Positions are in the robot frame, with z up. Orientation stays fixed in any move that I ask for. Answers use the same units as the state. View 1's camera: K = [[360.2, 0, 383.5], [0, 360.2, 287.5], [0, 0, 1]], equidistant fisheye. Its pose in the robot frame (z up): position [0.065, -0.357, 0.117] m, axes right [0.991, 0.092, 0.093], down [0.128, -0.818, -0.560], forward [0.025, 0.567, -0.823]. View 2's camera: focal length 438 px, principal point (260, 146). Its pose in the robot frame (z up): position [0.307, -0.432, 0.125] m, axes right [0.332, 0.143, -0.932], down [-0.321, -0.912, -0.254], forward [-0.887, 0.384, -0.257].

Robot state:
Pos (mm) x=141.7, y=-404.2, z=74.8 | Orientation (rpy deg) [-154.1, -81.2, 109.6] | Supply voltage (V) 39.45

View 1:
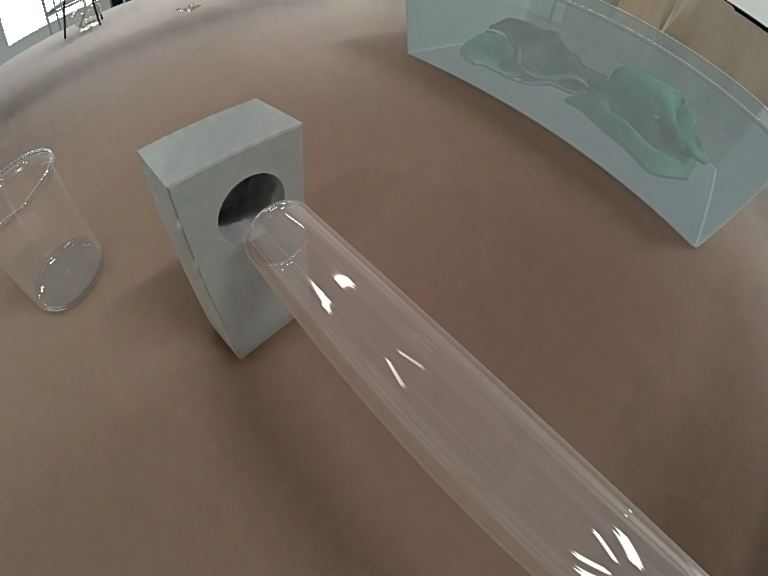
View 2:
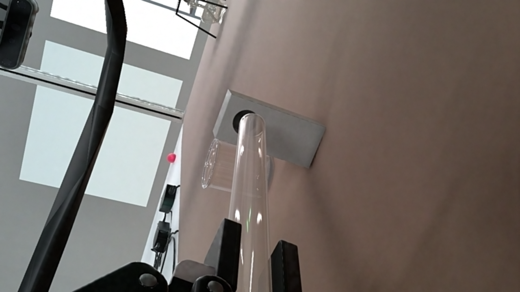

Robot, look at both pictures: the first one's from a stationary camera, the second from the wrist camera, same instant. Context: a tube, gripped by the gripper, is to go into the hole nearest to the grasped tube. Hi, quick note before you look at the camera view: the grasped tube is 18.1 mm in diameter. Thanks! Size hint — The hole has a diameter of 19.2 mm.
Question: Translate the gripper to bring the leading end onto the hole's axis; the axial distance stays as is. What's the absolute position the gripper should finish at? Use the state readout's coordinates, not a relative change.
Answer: x=140.9, y=-405.2, z=77.6
